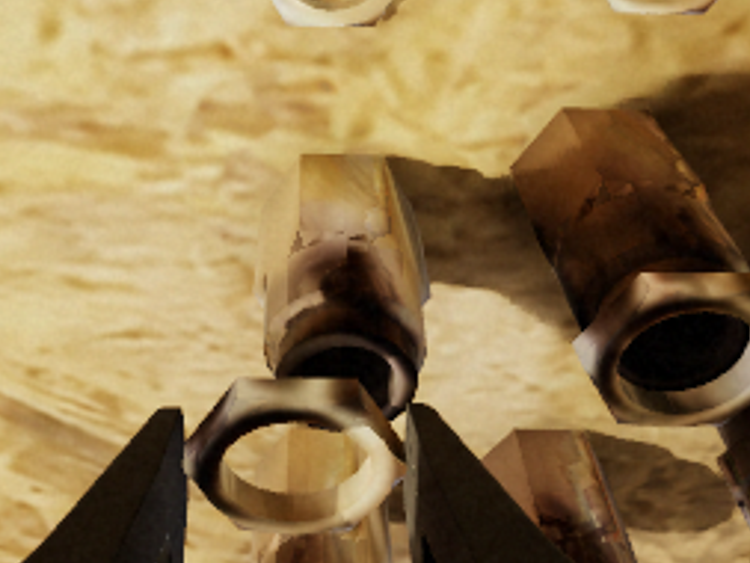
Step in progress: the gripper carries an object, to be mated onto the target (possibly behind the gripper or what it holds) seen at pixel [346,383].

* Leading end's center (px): (295, 446)
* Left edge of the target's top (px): (273, 382)
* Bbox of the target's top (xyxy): [274, 328, 418, 433]
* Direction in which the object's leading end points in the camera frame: [0.01, -0.49, 0.87]
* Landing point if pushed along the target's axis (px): (297, 360)
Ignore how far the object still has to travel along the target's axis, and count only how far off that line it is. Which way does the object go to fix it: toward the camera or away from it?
Away from the camera, 4.4 mm.
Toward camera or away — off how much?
4.4 mm toward the camera.
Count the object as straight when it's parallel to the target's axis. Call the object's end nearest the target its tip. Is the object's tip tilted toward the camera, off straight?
Yes.
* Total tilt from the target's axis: 2°
